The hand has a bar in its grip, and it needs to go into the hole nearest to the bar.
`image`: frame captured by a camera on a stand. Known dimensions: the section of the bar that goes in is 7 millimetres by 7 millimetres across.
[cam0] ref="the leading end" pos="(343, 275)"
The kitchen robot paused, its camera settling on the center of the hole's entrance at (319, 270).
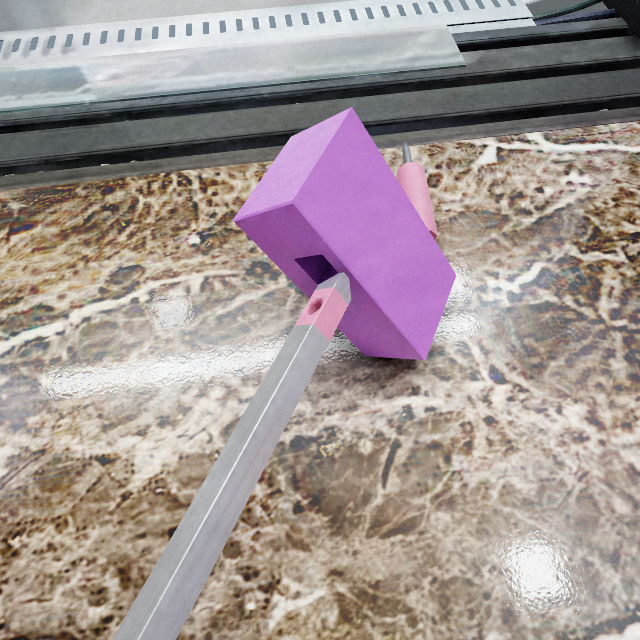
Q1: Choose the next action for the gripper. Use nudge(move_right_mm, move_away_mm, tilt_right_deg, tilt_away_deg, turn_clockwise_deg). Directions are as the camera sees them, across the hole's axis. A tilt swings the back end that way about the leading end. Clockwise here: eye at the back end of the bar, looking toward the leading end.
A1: nudge(-6.6, 7.1, 2, 5, 2)

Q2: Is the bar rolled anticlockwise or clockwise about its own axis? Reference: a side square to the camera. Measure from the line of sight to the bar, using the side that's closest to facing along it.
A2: Clockwise

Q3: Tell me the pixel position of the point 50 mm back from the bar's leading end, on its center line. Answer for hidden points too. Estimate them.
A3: (250, 445)

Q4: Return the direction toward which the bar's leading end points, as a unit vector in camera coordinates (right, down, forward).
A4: [0.42, -0.76, 0.50]

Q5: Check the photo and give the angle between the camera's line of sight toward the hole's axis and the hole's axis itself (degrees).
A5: 60°

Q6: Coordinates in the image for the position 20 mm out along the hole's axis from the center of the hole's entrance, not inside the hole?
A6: (288, 327)

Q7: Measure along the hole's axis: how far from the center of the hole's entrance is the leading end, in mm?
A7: 2 mm

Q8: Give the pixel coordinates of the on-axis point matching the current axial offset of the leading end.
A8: (316, 276)

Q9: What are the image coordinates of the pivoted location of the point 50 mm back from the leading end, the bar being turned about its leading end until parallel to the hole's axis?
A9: (254, 451)

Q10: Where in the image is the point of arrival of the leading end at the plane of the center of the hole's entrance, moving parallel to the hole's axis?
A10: (346, 269)
